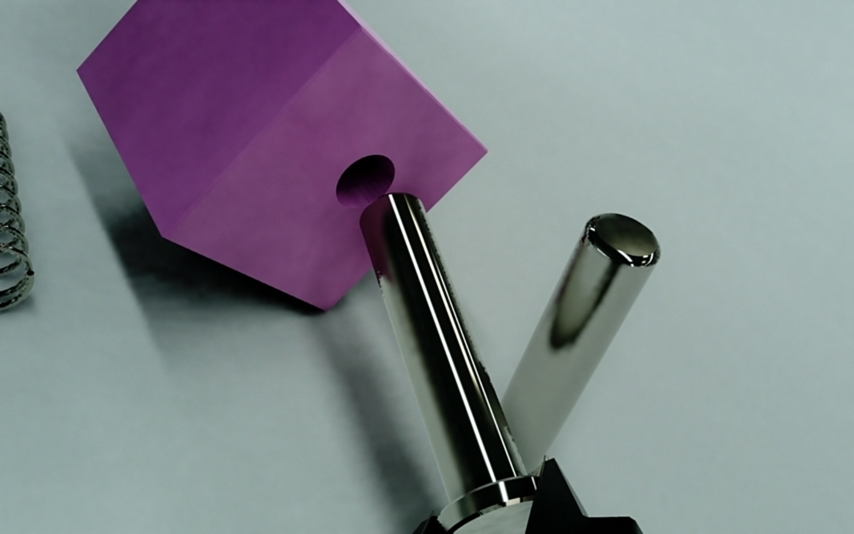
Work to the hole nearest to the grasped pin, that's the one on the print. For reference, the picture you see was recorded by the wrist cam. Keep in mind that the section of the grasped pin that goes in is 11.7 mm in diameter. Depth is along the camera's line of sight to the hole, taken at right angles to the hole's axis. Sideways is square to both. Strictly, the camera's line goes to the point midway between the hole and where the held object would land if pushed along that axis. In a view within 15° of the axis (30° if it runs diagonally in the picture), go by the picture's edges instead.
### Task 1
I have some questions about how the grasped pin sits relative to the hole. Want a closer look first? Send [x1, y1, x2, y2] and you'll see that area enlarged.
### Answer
[240, 80, 590, 430]
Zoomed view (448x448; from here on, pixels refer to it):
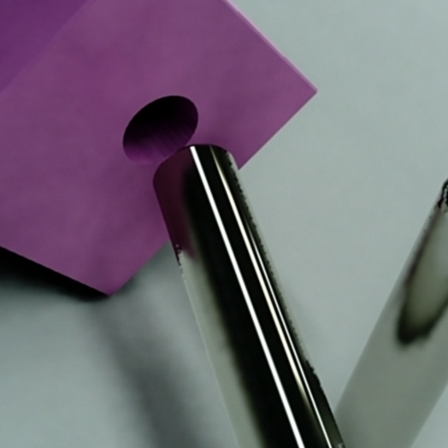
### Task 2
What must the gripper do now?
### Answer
Swing the grasped pin's rear end 14.4 deg to the right, pivoting on its leading end. Move the grasped pin 2.4 mm further from the camera. Then guide it straight in.
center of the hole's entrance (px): [161, 130]
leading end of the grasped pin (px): [192, 168]
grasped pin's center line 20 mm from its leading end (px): [233, 284]
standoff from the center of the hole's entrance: 11.0 mm
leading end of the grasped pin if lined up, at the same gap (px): [197, 177]
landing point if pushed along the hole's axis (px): [155, 121]
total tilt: 14.5 deg
